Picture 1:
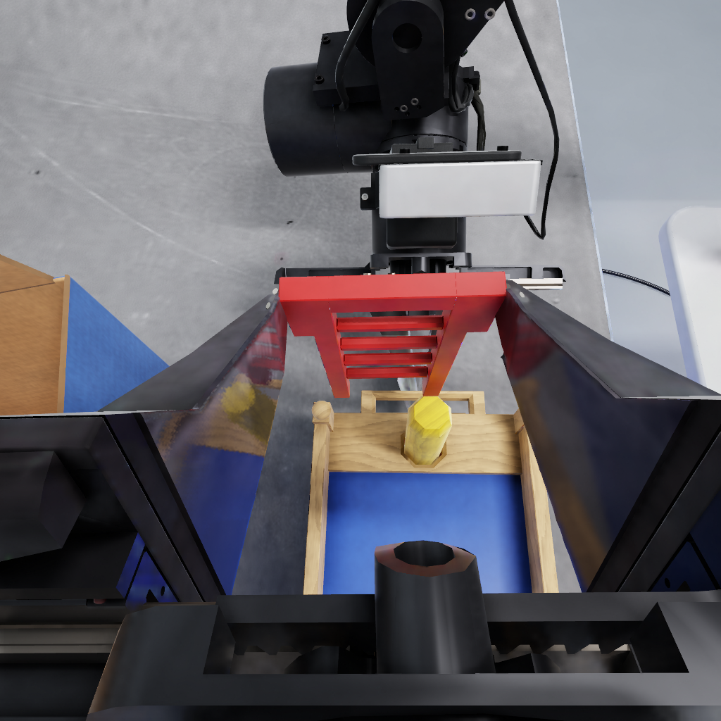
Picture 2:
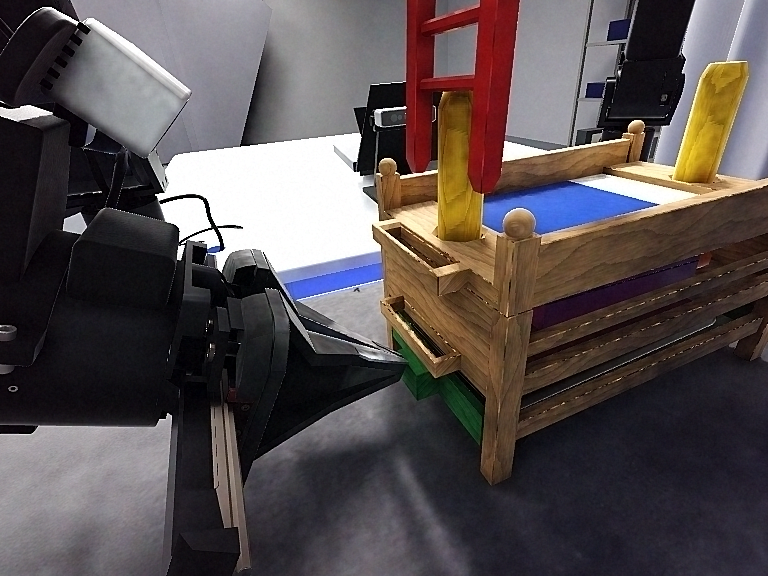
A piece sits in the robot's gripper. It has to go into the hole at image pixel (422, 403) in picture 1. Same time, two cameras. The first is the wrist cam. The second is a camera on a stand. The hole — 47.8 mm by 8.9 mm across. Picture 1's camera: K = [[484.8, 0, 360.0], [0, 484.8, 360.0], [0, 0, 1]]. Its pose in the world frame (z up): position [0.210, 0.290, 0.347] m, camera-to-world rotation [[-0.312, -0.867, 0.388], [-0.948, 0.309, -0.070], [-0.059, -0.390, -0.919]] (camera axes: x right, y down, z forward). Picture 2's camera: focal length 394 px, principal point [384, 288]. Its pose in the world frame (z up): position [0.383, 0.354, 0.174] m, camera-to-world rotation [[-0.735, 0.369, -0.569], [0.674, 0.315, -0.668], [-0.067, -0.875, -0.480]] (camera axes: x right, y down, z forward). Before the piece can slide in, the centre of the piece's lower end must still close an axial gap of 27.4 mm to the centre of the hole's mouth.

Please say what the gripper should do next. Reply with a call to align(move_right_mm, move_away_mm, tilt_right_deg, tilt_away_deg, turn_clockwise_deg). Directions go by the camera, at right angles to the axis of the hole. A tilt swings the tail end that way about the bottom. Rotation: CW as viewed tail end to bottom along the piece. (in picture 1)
align(17.7, 5.1, -2, 4, 2)
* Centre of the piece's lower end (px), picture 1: [385, 392]
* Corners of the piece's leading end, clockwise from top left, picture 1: [337, 388], [434, 386], [434, 396], [337, 398]
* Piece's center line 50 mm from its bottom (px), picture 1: [387, 354]
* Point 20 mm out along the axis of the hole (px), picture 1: [425, 390]
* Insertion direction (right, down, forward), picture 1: [0.06, 0.39, 0.92]
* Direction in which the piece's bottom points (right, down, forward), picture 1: [0.03, 0.33, 0.94]
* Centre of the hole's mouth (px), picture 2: [415, 241]
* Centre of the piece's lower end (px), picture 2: [446, 181]
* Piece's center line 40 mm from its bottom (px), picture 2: [453, 41]
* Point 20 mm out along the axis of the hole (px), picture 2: [413, 192]
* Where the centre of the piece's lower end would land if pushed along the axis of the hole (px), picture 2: [445, 255]
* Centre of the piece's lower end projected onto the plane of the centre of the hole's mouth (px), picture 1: [386, 410]
